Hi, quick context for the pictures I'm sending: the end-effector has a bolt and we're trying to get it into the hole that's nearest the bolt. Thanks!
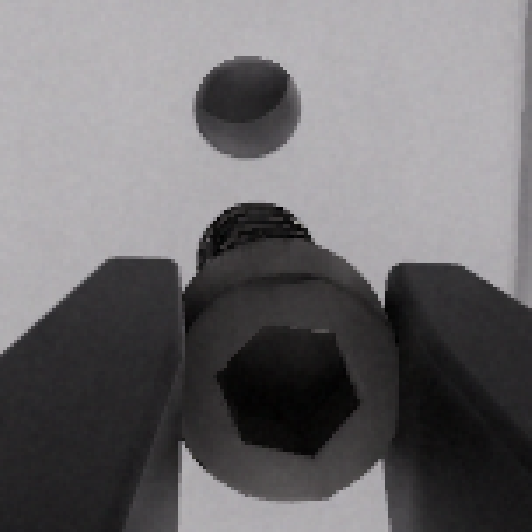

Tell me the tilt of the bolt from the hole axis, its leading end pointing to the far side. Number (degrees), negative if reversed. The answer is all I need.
8.6
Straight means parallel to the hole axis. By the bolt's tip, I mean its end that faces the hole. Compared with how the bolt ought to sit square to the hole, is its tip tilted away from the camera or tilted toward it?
Away from the camera
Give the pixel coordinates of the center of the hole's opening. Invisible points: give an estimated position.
(248, 107)
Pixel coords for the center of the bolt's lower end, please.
(255, 259)
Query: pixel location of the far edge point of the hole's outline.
(259, 156)
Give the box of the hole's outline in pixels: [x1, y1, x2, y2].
[196, 56, 301, 157]
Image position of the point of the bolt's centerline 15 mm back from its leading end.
(271, 320)
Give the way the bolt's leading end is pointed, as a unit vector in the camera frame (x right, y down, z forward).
[0.00, -0.08, 1.00]
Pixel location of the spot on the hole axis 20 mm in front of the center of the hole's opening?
(270, 191)
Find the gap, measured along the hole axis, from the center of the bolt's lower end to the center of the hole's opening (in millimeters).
30.7 mm
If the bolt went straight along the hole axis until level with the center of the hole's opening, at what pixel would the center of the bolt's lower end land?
(224, 117)
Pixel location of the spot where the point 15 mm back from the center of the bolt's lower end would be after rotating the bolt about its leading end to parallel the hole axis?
(276, 355)
